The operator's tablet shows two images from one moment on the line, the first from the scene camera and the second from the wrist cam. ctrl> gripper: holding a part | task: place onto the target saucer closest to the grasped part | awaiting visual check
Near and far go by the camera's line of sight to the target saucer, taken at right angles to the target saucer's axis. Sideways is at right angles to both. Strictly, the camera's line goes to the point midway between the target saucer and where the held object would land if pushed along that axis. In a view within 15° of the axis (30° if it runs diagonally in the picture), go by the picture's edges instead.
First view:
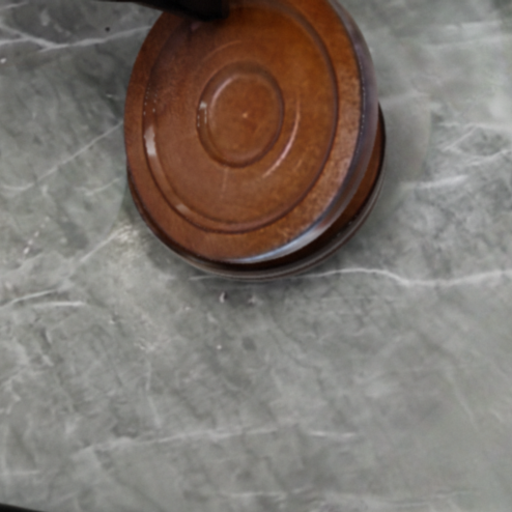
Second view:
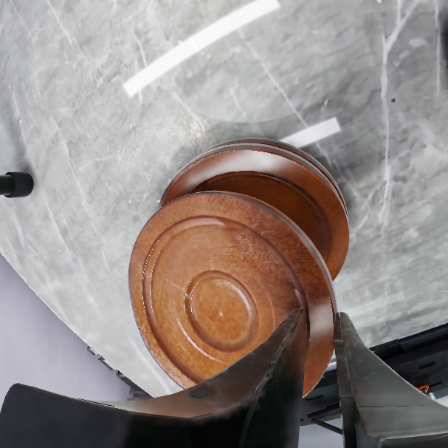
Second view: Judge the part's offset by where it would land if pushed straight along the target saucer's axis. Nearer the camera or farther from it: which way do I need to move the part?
Nearer the camera.
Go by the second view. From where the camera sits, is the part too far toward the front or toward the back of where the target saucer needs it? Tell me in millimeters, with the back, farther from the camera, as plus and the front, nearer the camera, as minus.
+9.8 mm
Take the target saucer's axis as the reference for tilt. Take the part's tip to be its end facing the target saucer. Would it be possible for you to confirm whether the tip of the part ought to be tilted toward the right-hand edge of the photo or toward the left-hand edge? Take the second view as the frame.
It ought to be tilted toward the left-hand edge.
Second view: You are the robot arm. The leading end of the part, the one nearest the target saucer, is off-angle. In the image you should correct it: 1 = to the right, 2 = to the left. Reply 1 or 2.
2
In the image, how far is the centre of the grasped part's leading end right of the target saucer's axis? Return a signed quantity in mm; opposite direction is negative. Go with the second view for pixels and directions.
-4.8
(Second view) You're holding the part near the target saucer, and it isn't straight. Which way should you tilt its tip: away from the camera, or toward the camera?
toward
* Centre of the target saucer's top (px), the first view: (252,146)
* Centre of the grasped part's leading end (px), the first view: (251,118)
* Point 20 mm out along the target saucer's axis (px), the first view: (242,125)
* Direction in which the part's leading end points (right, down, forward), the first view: [0.60, -0.03, 0.80]
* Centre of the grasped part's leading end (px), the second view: (226,306)
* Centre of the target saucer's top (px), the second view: (249,244)
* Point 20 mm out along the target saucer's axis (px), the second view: (244,266)
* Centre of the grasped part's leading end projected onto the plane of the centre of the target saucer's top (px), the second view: (238,255)
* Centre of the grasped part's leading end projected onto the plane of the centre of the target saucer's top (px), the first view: (270,160)
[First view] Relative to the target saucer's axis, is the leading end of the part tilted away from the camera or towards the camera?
Away
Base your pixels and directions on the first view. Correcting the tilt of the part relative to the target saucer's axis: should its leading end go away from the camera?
No
